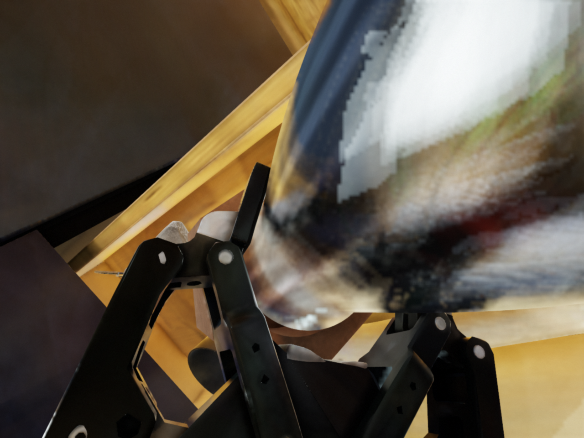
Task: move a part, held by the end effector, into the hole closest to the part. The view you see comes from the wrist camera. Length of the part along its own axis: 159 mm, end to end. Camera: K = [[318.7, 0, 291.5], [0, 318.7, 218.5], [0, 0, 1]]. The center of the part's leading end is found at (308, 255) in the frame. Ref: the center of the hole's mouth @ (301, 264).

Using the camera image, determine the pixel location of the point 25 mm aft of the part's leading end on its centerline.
(326, 240)
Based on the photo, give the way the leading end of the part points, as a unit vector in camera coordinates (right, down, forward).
[-0.29, 0.37, 0.88]
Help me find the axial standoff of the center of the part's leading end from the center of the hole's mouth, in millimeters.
11.8
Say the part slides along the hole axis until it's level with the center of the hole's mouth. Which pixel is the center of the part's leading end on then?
(298, 256)
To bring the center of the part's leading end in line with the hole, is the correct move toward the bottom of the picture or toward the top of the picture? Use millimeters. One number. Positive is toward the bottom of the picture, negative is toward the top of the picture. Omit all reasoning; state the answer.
4.1
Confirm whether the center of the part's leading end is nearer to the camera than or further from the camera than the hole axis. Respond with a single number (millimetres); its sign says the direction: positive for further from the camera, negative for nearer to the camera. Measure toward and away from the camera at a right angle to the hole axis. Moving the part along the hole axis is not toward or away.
-0.7
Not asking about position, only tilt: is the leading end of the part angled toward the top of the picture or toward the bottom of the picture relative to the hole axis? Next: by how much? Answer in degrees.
12° down
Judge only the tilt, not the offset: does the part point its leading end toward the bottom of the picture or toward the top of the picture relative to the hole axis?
Down
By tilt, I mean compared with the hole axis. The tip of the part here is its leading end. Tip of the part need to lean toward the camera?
Yes
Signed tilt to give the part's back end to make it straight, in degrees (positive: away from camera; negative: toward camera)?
+5°
